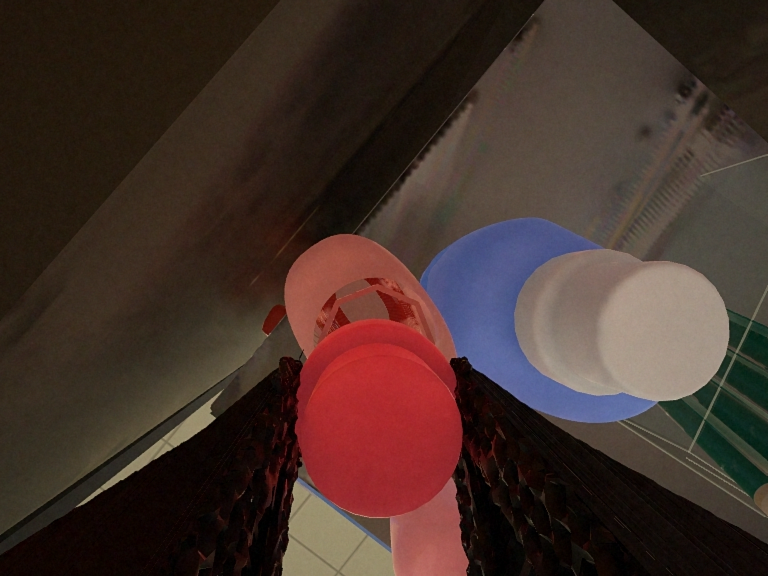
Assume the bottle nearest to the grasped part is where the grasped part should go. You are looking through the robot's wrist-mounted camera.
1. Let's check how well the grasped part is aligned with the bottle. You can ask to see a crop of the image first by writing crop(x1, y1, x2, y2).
crop(160, 200, 530, 570)
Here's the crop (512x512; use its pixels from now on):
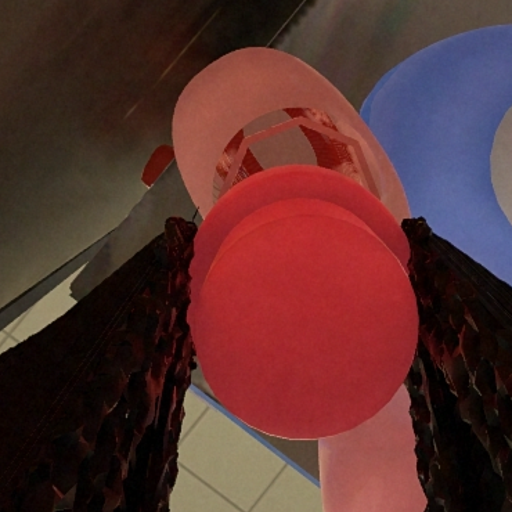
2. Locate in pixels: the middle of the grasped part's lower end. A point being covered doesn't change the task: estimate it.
x=298, y=271
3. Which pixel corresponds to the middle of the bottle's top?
x=299, y=197
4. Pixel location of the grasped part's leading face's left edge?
x=189, y=273
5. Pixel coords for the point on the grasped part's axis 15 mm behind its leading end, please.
x=302, y=299
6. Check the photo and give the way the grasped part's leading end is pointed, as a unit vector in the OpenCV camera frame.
[-0.07, 0.01, 1.00]
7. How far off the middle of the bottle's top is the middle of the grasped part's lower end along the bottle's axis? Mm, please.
Can't tell exactly from nearly end-on: about 9 to 20 mm. A side view would help.
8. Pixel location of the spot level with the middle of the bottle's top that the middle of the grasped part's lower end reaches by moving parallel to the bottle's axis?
x=295, y=256
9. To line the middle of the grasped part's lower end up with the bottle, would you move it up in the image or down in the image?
Up
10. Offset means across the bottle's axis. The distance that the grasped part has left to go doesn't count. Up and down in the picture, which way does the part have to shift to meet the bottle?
Up
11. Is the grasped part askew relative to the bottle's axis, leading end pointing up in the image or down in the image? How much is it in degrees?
1 degree down
